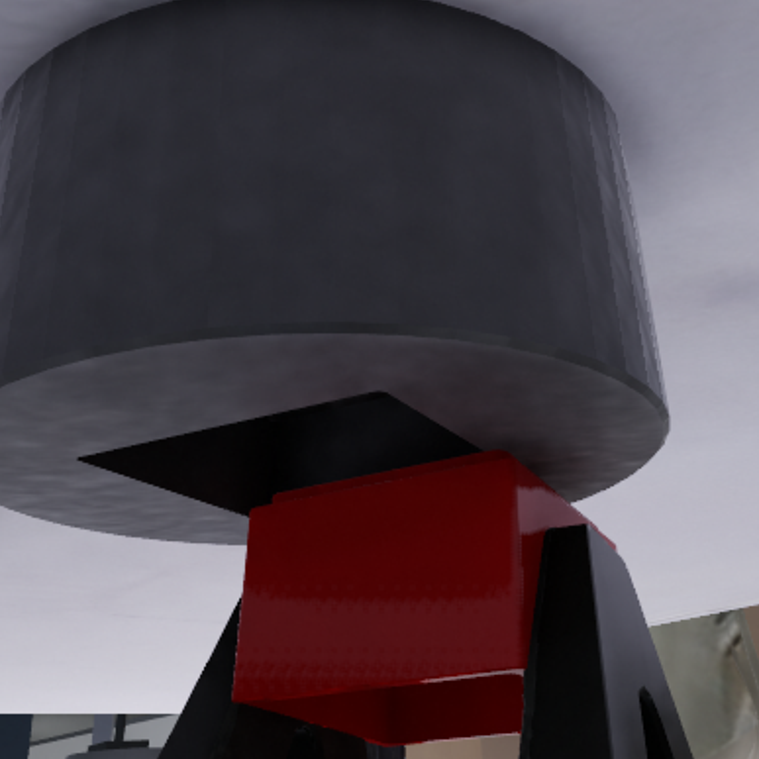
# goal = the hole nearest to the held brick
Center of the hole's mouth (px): (315, 468)
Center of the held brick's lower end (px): (441, 509)
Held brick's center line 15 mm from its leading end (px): (442, 649)
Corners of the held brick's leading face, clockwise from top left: (267, 491), (504, 443), (601, 526), (392, 560)
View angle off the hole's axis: 74°
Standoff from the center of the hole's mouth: 1.8 mm
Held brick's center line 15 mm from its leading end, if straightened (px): (449, 651)
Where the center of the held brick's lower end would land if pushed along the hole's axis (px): (440, 494)
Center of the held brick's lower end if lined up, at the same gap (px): (315, 485)

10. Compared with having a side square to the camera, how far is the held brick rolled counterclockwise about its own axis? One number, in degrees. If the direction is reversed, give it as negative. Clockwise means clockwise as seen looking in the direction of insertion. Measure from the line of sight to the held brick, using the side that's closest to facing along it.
27

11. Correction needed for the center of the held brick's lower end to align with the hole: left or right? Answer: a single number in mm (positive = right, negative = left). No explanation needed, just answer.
-13.5

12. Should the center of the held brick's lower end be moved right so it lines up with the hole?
No

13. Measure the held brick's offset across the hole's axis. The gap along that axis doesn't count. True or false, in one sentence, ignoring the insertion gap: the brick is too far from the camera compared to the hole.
True, it is too far from the camera.

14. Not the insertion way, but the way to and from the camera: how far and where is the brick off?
12.5 mm too far from the camera

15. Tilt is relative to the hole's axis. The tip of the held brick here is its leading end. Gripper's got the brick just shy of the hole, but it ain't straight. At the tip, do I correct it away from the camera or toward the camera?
Toward

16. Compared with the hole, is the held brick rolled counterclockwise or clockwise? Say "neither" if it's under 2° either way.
neither

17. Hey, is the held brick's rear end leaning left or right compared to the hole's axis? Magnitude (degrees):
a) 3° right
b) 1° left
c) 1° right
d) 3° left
d
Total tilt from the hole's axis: 6°
